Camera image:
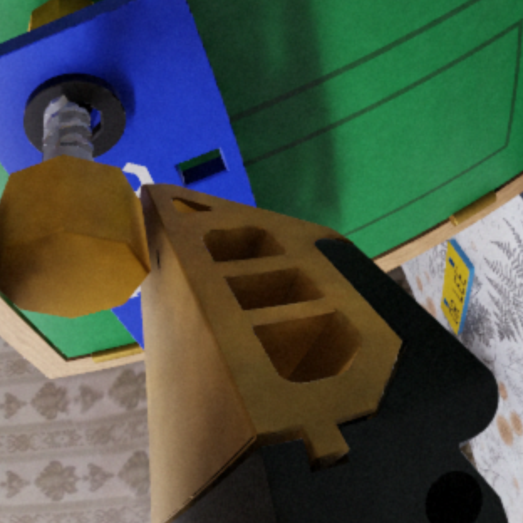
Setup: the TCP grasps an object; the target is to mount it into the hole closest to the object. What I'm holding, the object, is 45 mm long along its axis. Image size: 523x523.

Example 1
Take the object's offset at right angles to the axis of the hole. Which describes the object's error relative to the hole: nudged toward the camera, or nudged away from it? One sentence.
It's nudged toward the camera.
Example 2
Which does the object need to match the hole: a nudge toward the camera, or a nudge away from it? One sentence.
It needs a nudge away from the camera.
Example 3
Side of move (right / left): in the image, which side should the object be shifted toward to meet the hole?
Right
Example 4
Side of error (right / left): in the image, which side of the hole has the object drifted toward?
Left
